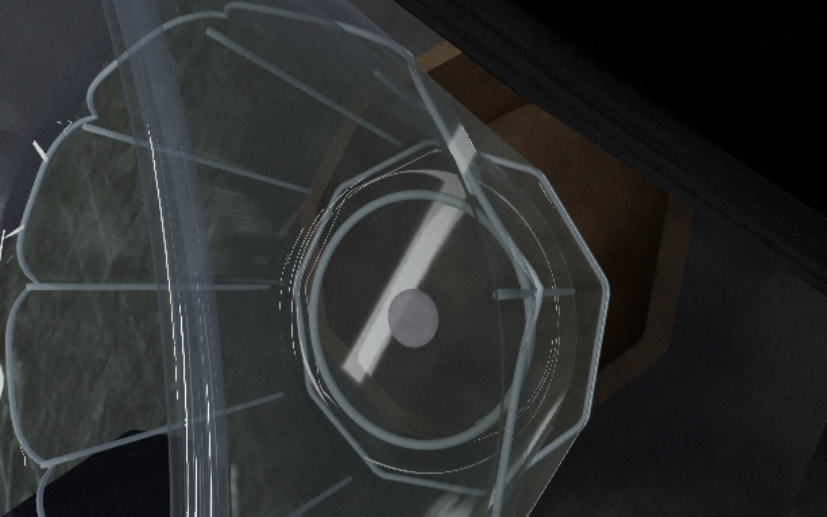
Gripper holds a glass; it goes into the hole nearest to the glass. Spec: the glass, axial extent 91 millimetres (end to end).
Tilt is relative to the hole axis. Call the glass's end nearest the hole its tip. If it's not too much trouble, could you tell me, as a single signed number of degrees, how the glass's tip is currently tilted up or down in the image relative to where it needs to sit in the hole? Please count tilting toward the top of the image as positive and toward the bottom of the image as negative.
+4°

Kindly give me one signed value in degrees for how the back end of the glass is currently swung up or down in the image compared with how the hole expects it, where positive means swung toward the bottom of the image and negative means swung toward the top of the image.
+4°

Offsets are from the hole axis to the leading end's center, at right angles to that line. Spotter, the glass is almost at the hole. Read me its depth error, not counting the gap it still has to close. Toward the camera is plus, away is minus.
-1.1 mm

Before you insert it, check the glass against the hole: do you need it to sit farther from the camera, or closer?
Closer

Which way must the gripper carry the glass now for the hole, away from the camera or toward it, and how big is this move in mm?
Toward the camera, 1.1 mm.

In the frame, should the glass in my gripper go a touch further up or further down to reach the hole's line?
up

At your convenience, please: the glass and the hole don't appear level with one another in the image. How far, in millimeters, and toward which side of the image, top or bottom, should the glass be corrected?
Toward the top, 16.1 mm

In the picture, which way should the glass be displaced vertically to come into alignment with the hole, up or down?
Up
